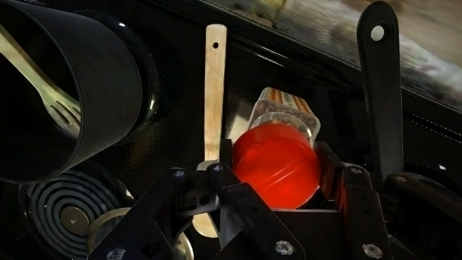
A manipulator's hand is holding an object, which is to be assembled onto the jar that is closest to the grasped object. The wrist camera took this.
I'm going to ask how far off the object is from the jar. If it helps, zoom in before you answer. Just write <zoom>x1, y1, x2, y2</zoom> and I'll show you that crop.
<zoom>170, 80, 350, 260</zoom>
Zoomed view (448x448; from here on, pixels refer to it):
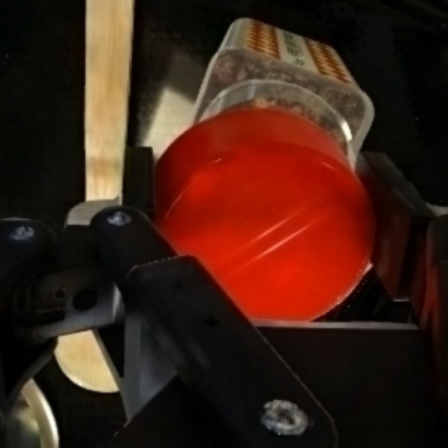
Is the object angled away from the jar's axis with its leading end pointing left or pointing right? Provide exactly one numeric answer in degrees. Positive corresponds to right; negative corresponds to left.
-10
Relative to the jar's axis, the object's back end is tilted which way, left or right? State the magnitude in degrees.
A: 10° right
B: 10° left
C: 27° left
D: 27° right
A
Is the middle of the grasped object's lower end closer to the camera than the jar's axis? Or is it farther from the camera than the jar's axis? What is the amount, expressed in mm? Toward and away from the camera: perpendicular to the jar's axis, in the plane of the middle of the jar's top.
Farther, 1.1 mm
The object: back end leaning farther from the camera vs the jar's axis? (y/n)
Yes
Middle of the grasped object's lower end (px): (249, 202)
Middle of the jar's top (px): (268, 181)
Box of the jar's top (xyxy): [183, 97, 358, 259]
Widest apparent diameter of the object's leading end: 209 px
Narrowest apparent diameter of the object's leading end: 177 px
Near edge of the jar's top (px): (270, 97)
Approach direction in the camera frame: [0.17, -0.27, 0.95]
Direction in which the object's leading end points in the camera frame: [-0.02, -0.40, 0.92]
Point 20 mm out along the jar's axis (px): (269, 208)
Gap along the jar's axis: 13.9 mm
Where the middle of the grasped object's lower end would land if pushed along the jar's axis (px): (250, 184)
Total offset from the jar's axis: 5.5 mm
